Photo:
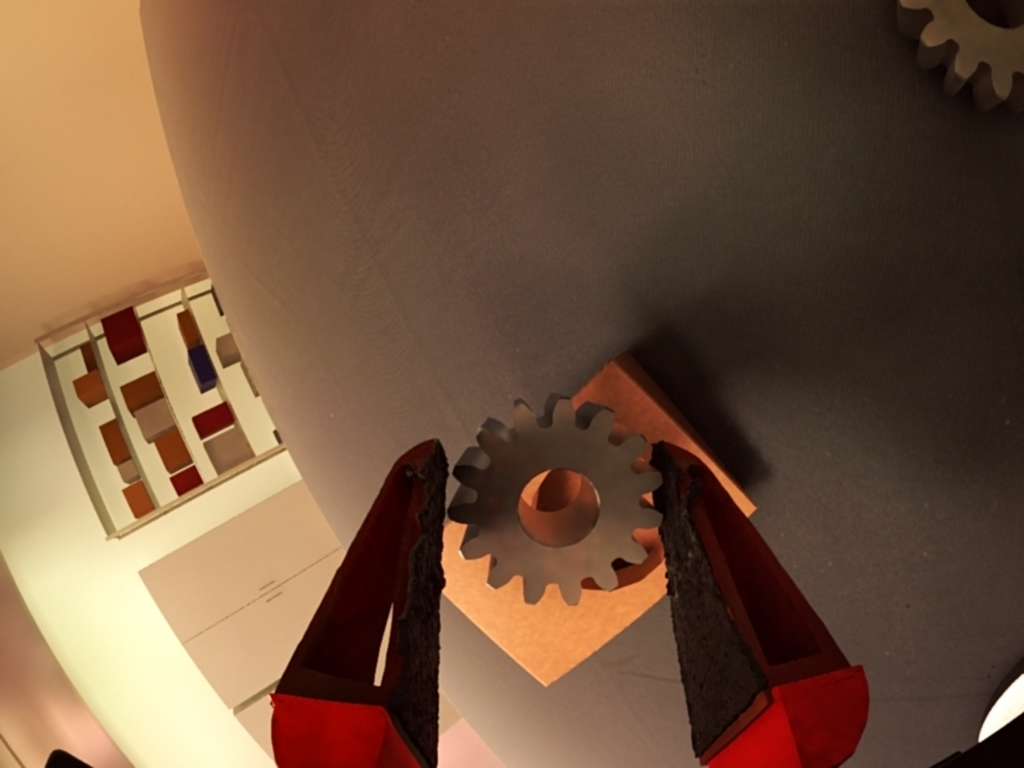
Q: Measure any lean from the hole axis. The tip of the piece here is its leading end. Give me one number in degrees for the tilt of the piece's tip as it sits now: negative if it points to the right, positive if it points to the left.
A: +10°

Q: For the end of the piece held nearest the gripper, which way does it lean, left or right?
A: right

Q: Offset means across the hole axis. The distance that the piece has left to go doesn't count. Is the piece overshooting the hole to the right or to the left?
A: left

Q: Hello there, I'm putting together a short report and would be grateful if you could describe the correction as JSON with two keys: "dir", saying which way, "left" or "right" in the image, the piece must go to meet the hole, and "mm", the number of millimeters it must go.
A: {"dir": "right", "mm": 13}

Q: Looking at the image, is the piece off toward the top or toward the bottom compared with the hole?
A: It's off toward the top of the image.

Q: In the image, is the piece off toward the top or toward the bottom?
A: Top

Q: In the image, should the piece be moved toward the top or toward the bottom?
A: Bottom
